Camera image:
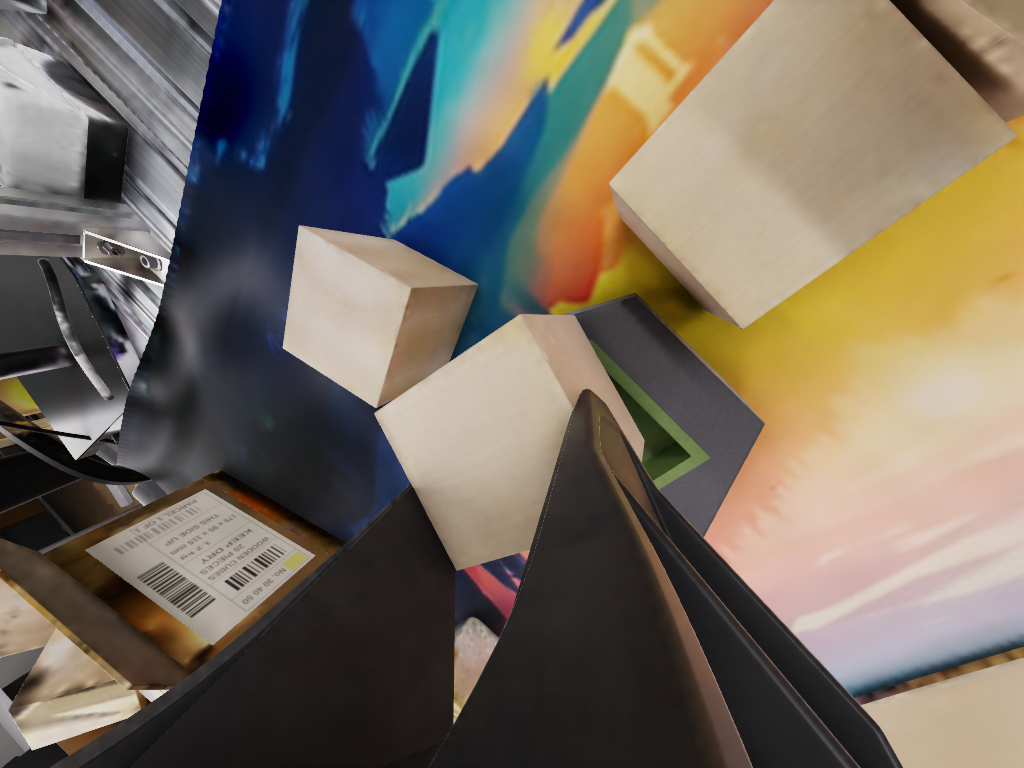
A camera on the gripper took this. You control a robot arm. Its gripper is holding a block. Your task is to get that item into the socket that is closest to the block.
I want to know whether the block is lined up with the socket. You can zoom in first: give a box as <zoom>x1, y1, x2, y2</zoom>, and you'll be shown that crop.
<zoom>280, 180, 750, 650</zoom>
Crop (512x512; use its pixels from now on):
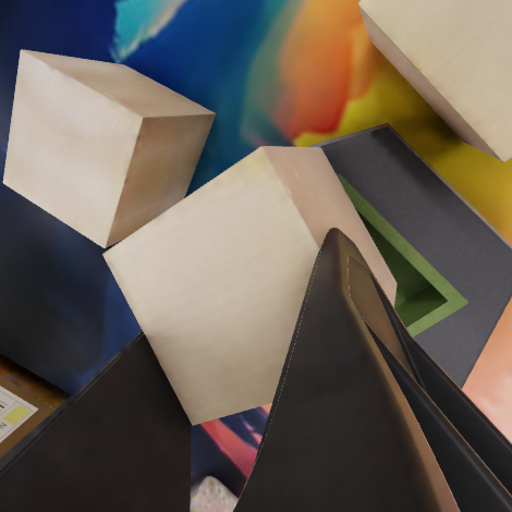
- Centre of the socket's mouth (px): (333, 290)
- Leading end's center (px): (290, 249)
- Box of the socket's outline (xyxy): [239, 190, 448, 375]
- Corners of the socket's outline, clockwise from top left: (239, 282), (337, 190), (448, 301), (330, 375)
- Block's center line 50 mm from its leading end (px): (235, 293)
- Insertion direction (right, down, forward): [0.34, -0.29, 0.90]
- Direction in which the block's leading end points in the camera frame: [0.40, -0.18, 0.90]
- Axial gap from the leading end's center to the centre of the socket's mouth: 4.9 mm
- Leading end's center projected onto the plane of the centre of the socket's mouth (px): (293, 244)
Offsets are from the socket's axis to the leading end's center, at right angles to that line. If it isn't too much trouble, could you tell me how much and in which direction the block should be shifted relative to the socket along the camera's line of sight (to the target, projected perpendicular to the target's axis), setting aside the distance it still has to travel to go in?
11.1 mm away from the camera
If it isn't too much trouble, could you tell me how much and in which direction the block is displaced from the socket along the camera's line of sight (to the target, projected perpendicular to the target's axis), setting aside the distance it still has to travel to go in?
11.1 mm toward the camera
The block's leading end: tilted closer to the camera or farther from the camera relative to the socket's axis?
Farther
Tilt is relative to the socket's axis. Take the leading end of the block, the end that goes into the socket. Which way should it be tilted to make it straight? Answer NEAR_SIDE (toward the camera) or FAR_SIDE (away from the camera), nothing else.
NEAR_SIDE
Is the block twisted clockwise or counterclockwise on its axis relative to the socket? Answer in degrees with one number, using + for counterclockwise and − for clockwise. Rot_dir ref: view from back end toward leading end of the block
-14
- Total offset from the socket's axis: 25.1 mm
